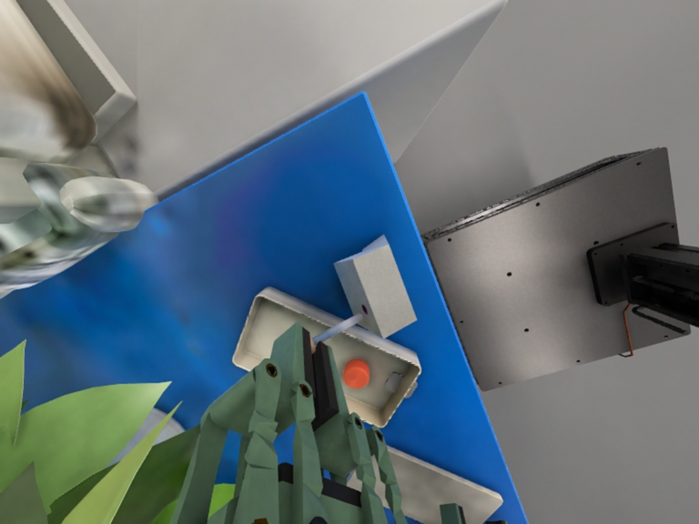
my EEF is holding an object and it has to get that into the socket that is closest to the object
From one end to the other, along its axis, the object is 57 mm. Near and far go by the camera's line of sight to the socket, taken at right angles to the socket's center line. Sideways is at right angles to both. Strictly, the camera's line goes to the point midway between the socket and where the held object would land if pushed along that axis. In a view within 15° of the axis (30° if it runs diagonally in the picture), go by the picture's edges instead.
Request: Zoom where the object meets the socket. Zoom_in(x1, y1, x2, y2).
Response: zoom_in(300, 250, 400, 350)
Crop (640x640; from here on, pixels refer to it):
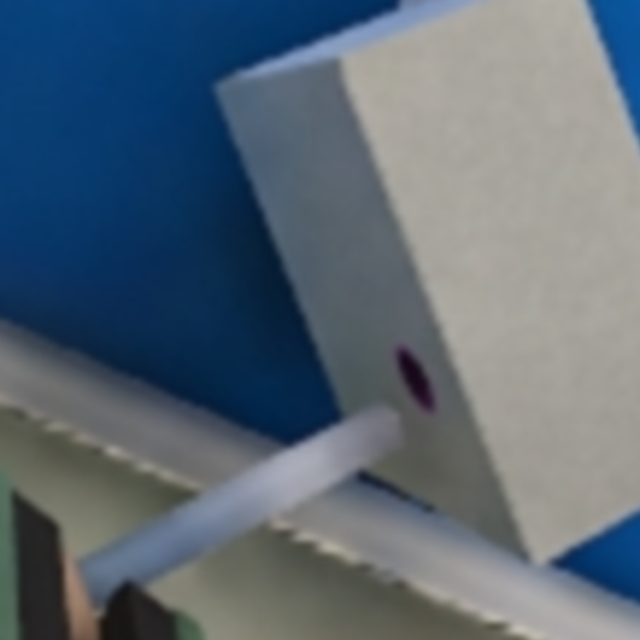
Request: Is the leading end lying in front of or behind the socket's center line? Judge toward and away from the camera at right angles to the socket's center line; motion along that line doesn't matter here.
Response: Behind
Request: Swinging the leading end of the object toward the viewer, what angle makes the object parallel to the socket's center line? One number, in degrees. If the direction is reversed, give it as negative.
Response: -1
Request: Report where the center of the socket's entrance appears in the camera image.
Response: (415, 379)
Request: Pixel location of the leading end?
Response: (395, 422)
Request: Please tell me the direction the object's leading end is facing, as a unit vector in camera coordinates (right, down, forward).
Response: [0.88, -0.37, 0.31]
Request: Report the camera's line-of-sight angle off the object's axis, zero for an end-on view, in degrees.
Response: 75°
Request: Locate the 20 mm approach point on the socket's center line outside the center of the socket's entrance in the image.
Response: (261, 455)
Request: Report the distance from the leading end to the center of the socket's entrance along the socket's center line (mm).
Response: 1.8 mm
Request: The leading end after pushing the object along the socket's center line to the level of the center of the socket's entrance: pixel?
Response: (408, 415)
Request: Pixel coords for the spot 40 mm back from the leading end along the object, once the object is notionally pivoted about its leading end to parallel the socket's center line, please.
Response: (88, 576)
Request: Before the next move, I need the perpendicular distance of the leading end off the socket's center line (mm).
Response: 9.9 mm
